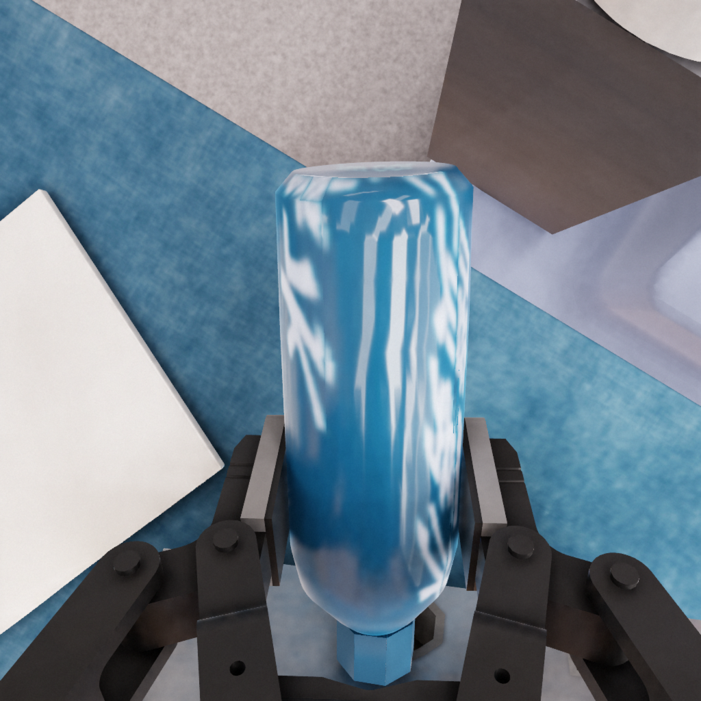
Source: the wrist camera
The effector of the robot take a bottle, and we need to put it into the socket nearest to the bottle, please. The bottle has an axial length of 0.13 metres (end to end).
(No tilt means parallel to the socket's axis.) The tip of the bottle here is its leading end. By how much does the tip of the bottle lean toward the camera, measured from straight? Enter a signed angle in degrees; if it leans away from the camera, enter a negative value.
3°

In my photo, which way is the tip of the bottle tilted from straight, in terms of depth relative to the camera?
Toward the camera

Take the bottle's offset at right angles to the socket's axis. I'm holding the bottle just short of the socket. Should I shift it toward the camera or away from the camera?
I should shift it away from the camera.

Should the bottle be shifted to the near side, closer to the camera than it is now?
No

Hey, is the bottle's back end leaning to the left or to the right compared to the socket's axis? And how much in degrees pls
0°
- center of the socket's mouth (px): [398, 621]
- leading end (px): [375, 654]
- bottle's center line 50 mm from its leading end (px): [375, 498]
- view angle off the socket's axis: 45°
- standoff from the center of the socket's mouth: 3 mm
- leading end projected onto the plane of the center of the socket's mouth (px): [375, 663]
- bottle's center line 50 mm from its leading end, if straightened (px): [377, 504]
